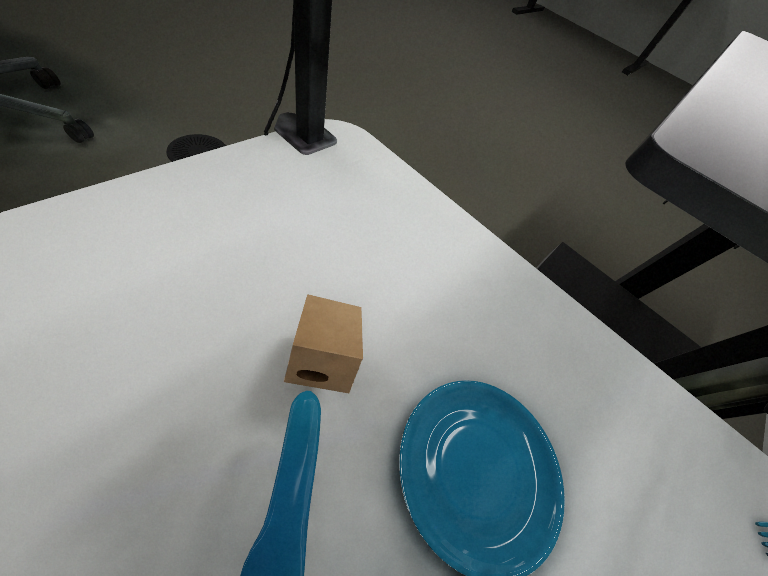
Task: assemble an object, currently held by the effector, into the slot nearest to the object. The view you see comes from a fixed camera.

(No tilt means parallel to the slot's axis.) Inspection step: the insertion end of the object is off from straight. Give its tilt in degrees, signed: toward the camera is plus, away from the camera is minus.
5°

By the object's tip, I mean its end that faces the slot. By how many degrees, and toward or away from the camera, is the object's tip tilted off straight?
5 degrees, toward the camera.

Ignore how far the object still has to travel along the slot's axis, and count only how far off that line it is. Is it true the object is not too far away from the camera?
Yes
